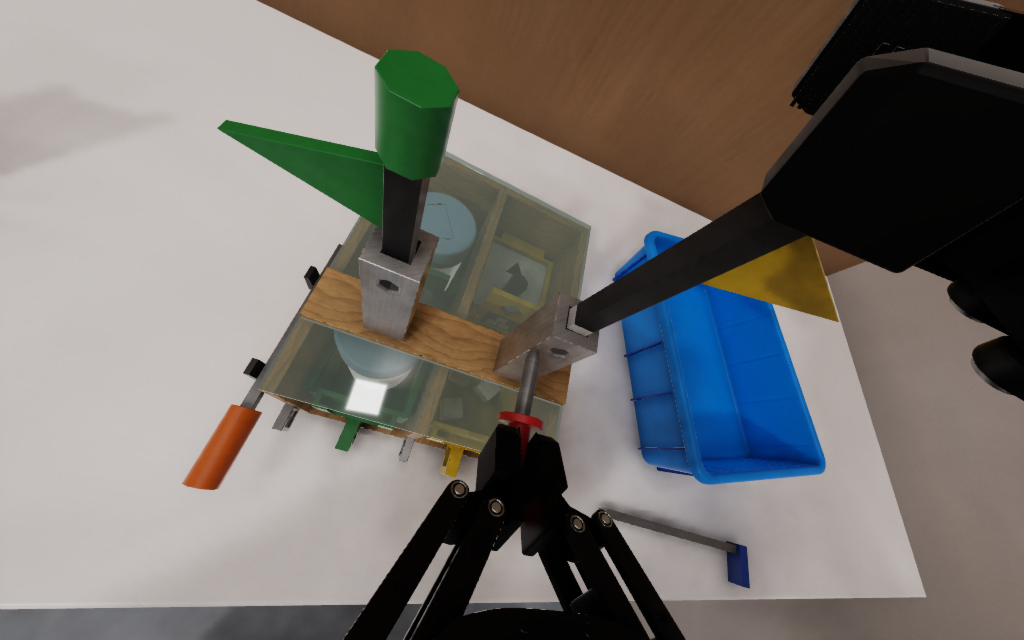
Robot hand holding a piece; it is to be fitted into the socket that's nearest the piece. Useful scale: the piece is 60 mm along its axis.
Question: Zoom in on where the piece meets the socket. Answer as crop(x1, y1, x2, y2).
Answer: crop(500, 300, 620, 420)
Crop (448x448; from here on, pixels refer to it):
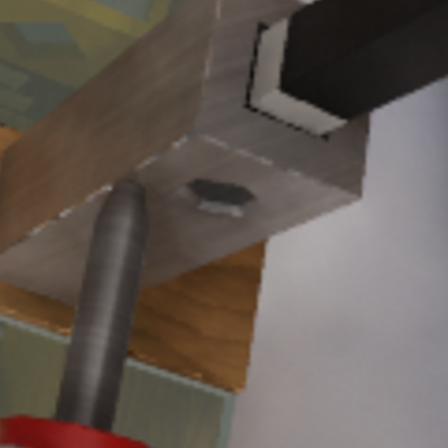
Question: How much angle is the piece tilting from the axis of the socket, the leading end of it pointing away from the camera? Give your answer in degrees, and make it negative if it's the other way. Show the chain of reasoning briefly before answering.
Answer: Leading end at [130, 183]
20 mm back along its center line: [94, 366]
If it were straight, that would be at [92, 364]
The difference has a component of 2.2 px further from the camera
At about 2.39 px/mm, that's 2.2 / 2.39 = 0.9 mm
Its tail end leans asin(0.9 / 20) = 3° that way, so its leading end points nearer to the camera
So: -3
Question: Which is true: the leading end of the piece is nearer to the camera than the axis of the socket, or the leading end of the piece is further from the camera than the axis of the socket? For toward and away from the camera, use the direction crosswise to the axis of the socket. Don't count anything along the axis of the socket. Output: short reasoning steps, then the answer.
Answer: Leading end at [130, 183], socket at [220, 197]
Gap along the axis ≈ 1.4 mm
Pushed straight in, it lands at [133, 172]
Its miss has a component of 7.5 px nearer to the camera
Scale that way ≈ 3.51 px/mm
Offset = 7.5 / 3.51 = 2.1 mm
So: Nearer
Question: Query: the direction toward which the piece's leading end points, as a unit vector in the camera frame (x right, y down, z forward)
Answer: [0.21, -0.89, 0.40]
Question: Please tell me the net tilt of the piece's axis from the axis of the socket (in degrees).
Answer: 3°
